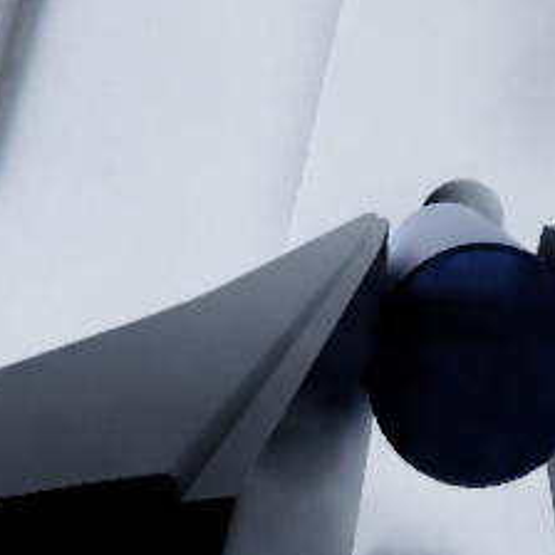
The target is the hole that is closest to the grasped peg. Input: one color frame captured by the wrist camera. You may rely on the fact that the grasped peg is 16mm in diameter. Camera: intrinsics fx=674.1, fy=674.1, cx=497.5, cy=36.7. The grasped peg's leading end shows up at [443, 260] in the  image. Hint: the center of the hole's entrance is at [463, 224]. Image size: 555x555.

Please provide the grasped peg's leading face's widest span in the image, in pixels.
120
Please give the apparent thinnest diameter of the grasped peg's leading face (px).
113
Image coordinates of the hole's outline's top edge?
[464, 178]
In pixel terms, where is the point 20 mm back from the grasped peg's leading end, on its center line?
[453, 286]
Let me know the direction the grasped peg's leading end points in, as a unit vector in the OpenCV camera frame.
[-0.13, 0.18, 0.97]
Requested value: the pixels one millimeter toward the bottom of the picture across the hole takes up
5.5
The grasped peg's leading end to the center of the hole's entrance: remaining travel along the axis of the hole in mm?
Can't tell exactly from nearly end-on: probably 29 to 43 mm. A side view would settle it.
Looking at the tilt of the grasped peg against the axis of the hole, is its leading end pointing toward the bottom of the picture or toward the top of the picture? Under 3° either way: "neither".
down
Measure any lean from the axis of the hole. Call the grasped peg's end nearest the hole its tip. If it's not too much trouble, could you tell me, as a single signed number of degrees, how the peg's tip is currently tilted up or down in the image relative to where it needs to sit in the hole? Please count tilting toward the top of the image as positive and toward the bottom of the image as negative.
-5°
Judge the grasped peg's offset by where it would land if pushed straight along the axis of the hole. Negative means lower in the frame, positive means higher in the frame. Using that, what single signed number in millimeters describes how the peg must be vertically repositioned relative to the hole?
-1 mm
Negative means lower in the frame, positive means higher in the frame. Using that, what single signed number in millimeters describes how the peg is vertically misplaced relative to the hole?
+1 mm
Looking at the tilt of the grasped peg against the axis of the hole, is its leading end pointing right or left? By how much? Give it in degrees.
3° left
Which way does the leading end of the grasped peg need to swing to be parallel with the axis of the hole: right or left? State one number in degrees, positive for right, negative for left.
3
